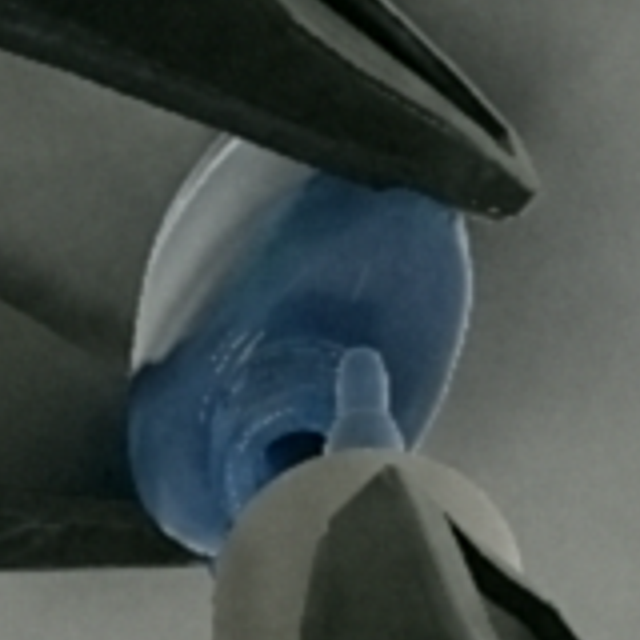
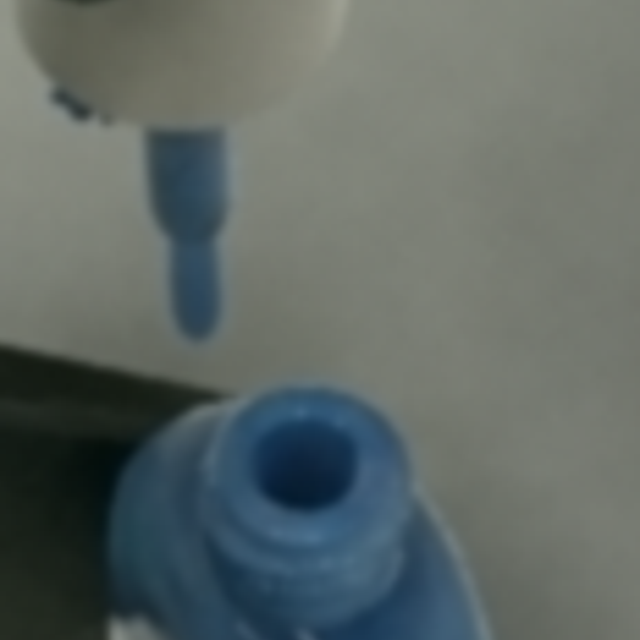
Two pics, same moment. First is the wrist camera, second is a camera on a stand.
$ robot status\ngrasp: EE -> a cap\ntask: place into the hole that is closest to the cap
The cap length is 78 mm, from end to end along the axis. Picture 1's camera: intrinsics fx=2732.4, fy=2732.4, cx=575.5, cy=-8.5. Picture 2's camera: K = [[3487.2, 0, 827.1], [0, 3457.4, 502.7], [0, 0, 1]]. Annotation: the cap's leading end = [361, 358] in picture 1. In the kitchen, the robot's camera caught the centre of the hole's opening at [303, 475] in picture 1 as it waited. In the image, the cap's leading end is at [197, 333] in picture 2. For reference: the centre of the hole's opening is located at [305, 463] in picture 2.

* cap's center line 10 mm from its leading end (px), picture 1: [363, 416]
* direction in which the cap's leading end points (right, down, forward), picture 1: [-0.09, -0.23, 0.97]
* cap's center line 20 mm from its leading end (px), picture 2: [187, 150]
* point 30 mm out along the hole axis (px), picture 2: [309, 187]
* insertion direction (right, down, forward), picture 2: [-0.14, 0.47, 0.87]
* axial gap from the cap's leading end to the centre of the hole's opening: 2.1 mm
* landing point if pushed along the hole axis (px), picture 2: [198, 351]
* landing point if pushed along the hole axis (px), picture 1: [360, 347]

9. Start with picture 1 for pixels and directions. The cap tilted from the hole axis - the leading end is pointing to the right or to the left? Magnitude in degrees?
0.7° right

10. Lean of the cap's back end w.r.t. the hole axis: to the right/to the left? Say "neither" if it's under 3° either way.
neither

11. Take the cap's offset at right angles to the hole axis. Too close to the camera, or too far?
Too close.

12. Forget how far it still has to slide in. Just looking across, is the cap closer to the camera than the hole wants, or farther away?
closer
